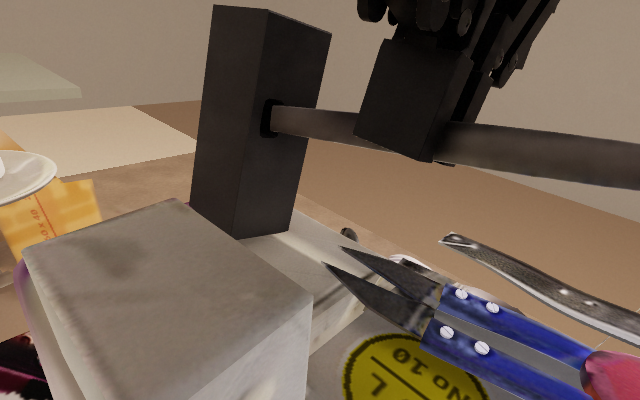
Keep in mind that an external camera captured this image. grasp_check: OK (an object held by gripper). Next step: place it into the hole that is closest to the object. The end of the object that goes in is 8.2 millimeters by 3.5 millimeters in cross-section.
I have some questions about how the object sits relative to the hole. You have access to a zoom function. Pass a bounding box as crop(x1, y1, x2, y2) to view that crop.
crop(220, 60, 360, 200)
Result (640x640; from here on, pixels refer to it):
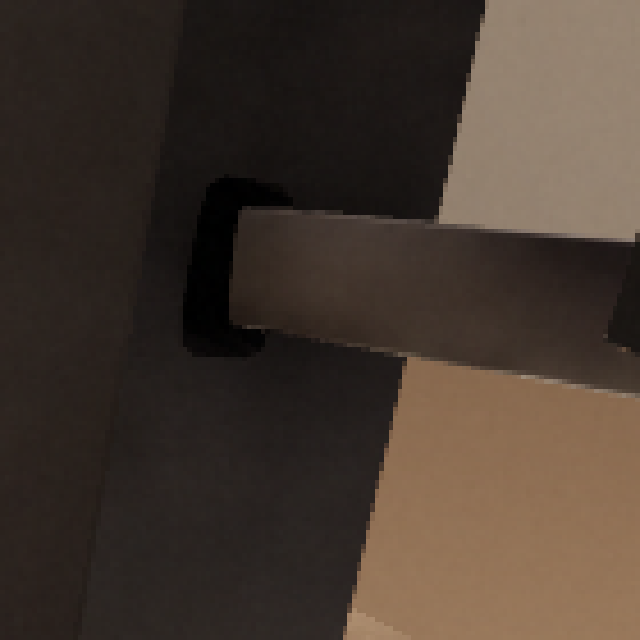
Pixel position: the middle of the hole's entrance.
(236, 270)
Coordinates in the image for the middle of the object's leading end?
(246, 266)
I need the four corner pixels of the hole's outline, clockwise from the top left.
(206, 172), (298, 187), (265, 359), (173, 354)
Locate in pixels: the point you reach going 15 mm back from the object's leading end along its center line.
(406, 288)
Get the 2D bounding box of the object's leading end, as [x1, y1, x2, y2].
[228, 205, 264, 326]
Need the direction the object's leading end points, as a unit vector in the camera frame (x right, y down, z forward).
[-0.75, -0.23, 0.62]
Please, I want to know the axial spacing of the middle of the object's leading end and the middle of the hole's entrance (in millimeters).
4.7
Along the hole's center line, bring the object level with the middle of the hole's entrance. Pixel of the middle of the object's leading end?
(207, 250)
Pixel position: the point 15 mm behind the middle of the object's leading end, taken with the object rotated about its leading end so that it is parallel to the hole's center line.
(386, 324)
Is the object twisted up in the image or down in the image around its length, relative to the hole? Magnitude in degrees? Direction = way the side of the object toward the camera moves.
1.6° up
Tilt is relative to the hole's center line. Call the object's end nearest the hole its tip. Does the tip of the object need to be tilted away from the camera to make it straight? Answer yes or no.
yes
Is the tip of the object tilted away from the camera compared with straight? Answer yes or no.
no
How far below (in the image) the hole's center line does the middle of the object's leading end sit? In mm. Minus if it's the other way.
-0.5
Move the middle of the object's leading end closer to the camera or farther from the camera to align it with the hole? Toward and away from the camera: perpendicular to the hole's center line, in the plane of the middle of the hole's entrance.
farther
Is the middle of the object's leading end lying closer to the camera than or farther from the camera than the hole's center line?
closer
